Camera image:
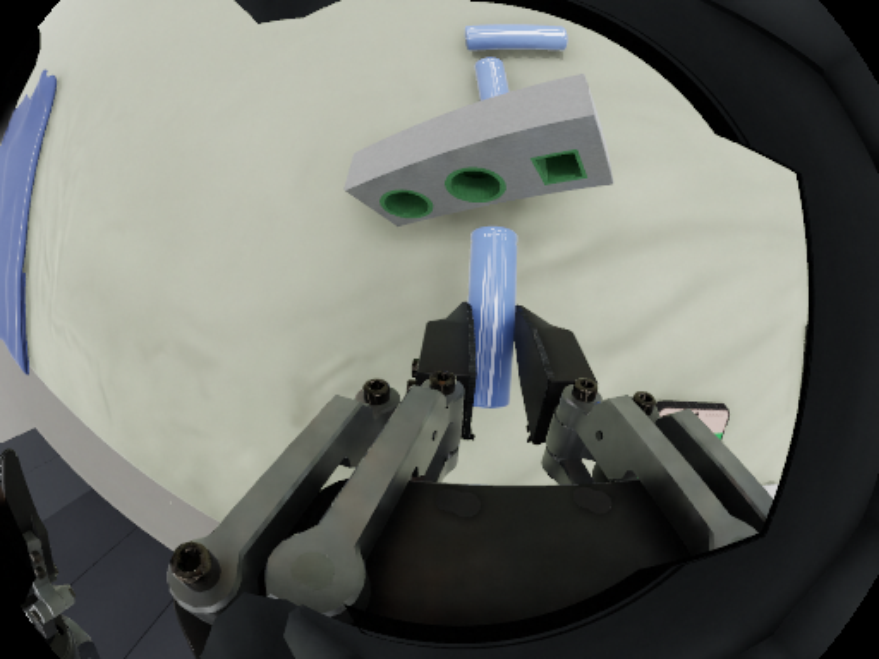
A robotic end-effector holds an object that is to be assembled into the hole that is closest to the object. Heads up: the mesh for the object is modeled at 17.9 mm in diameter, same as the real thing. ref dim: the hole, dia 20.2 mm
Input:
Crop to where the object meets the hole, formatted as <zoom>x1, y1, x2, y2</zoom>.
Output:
<zoom>370, 60, 680, 370</zoom>
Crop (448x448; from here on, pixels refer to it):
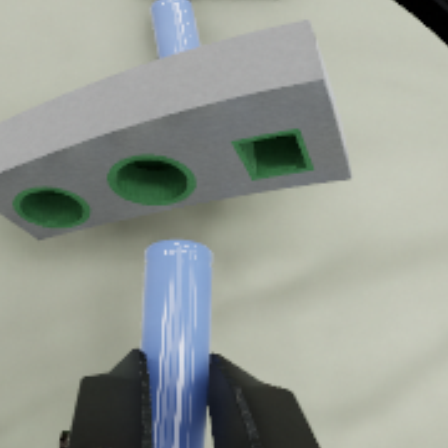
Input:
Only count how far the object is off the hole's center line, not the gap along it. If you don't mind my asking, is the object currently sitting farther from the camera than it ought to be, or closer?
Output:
farther
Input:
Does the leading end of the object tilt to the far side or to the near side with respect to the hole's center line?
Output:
Near side
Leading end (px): (178, 249)
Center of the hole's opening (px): (151, 181)
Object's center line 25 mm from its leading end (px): (175, 341)
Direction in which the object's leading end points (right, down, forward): [0.06, -1.00, 0.04]
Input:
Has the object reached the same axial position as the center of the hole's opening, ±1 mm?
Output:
No
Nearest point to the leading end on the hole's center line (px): (147, 242)
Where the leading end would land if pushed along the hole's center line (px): (181, 189)
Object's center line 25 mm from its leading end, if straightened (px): (174, 337)
